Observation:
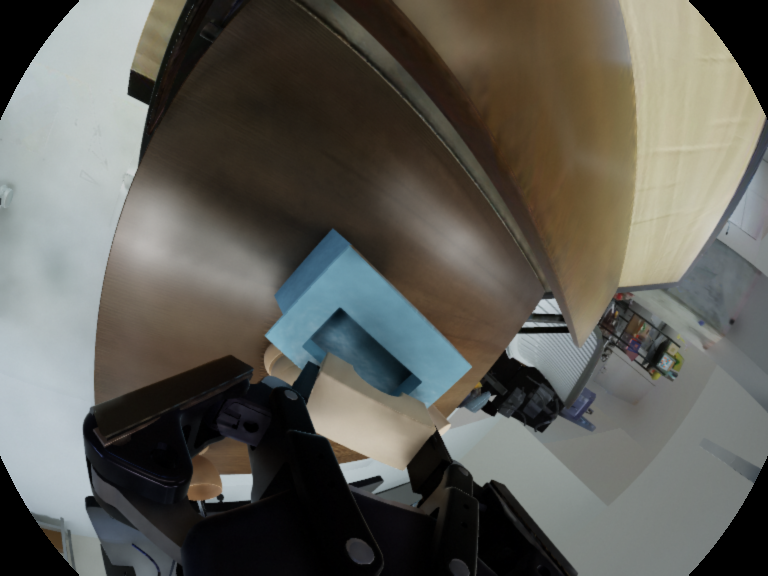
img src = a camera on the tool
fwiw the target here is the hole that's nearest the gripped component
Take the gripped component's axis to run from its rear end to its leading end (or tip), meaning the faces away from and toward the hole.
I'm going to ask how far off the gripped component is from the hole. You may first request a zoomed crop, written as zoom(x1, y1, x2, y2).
zoom(220, 240, 520, 540)
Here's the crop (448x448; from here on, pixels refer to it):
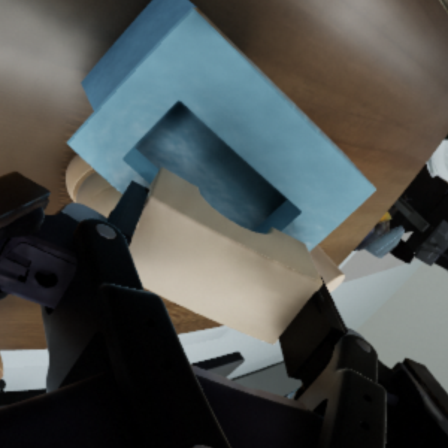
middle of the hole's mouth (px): (214, 188)
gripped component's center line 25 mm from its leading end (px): (216, 273)
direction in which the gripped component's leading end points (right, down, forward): [-0.07, -0.07, 0.99]
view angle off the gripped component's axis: 26°
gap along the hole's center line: 3.4 mm
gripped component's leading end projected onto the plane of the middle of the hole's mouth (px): (215, 234)
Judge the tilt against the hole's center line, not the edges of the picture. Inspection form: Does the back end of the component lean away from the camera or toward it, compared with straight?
The back end leans 4° toward the camera.
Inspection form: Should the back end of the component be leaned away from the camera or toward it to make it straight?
The back end should be leaned 4° away from the camera.
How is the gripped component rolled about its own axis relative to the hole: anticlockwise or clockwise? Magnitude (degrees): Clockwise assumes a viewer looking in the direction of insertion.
anticlockwise, 13°
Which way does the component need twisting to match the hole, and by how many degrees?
Clockwise, 13°
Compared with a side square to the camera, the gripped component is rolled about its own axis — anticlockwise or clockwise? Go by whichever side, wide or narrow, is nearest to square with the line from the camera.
clockwise
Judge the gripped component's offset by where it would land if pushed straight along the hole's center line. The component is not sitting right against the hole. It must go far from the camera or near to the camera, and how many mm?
Near to the camera, by 19.2 mm.
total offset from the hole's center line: 19.2 mm
